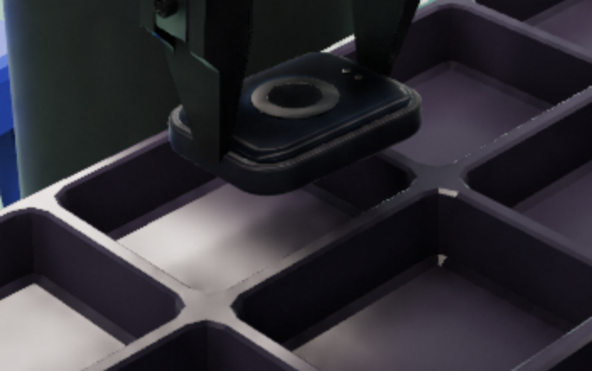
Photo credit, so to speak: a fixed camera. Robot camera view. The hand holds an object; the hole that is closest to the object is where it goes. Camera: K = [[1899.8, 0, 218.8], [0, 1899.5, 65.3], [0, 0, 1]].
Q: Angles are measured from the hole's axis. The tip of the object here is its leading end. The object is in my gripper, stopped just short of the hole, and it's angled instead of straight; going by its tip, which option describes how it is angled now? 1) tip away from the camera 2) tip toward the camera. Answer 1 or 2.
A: 2
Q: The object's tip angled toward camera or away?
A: toward
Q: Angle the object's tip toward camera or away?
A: away
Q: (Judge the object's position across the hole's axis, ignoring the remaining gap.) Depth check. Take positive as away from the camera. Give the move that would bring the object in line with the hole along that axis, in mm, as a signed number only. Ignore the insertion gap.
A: +3.4
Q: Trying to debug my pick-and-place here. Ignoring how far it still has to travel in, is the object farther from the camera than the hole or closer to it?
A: Closer
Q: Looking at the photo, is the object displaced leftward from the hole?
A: No
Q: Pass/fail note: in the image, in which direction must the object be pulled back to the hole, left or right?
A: Left
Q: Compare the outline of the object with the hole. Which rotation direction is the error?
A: Clockwise
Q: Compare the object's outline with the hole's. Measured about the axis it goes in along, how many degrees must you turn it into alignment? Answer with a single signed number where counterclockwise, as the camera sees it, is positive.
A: +3 degrees
